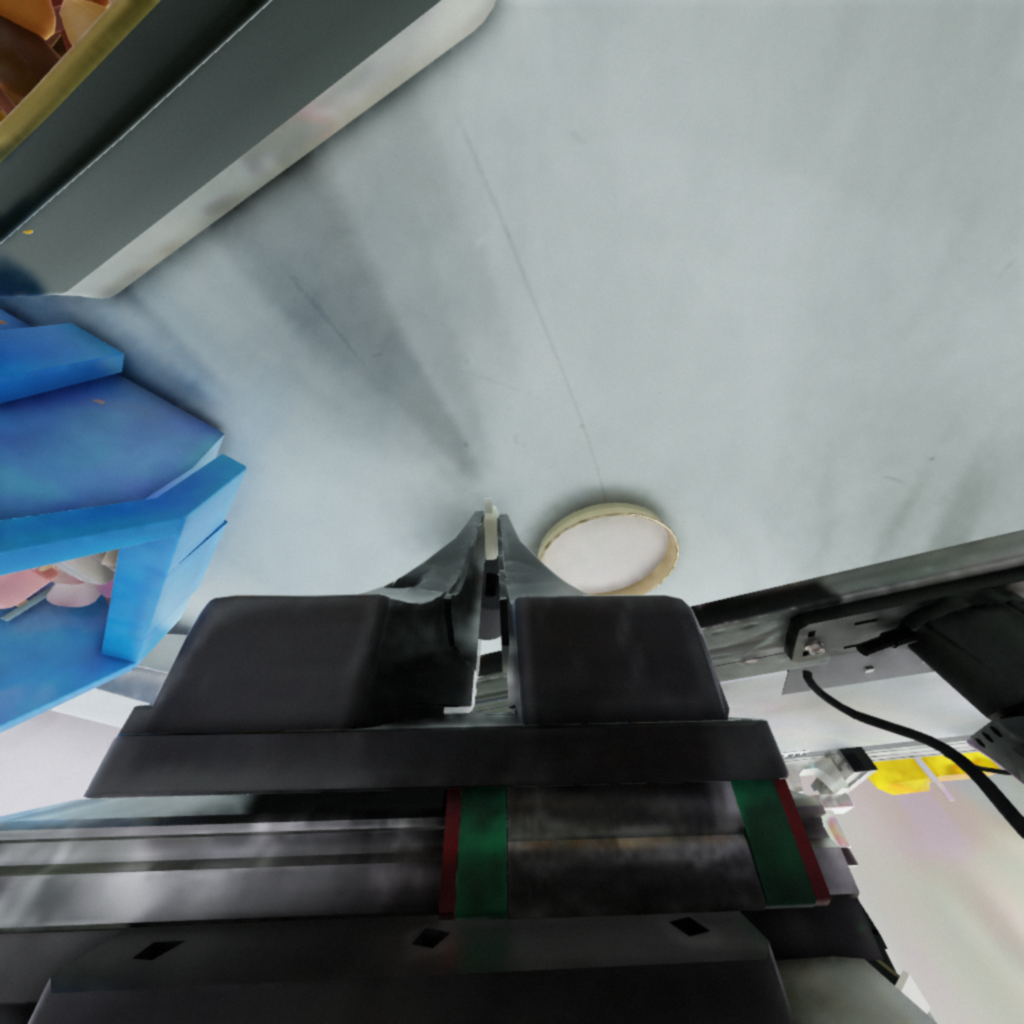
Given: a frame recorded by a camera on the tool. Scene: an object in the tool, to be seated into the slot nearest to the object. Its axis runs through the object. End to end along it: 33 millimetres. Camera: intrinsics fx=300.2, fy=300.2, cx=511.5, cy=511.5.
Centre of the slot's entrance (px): (492, 584)
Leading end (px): (492, 555)
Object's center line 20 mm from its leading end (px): (491, 522)
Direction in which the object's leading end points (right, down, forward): [-0.01, 0.86, 0.51]
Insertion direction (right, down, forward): [-0.16, 0.77, 0.62]
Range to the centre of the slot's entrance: 17.3 cm
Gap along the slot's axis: 22.0 mm
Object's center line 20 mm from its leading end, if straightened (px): (497, 526)
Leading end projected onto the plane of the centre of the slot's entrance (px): (487, 581)
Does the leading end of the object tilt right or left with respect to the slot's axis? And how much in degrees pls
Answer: 10 degrees right
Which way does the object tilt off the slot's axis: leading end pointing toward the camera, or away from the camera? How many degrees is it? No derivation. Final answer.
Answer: 8 degrees toward
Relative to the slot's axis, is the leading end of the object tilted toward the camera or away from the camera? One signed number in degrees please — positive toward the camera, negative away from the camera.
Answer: 8
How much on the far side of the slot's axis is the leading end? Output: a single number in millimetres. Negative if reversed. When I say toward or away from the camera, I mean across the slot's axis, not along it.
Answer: 1.2
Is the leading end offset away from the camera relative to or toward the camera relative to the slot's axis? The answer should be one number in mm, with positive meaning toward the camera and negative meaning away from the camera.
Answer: -1.2
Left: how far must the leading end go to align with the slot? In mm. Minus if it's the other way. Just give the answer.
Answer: -3.2
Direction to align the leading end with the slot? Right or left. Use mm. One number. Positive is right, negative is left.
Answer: 3.2
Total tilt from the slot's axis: 12 degrees
